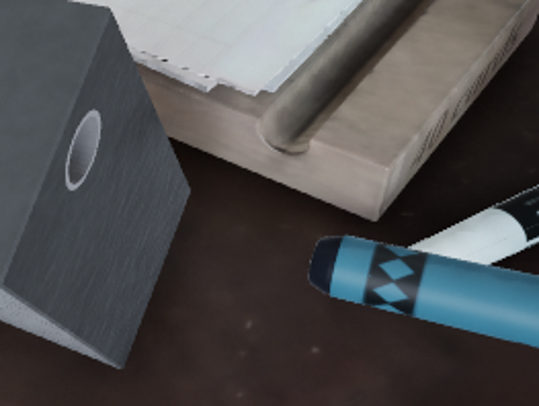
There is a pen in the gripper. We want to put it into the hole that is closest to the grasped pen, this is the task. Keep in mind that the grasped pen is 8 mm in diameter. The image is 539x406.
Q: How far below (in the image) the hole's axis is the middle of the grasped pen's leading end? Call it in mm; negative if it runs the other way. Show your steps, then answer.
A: Leading end at (310, 259), hole at (83, 150)
Gap along the axis ≈ 32.7 mm
Pushed straight in, it lands at (65, 186)
Its miss has a component of 39.8 px toward the bottom of the picture
Scale that way ≈ 6.63 px/mm
Offset = 39.8 / 6.63 = 6.0 mm
Final answer: 6.0
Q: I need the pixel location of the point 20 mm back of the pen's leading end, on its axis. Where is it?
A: (509, 305)
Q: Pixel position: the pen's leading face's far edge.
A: (313, 260)
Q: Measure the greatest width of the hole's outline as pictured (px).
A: 71 px
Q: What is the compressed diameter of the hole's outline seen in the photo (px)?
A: 22 px
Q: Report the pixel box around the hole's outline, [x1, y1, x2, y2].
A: [68, 116, 98, 184]
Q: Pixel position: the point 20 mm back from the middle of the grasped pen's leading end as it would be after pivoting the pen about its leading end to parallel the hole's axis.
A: (505, 317)
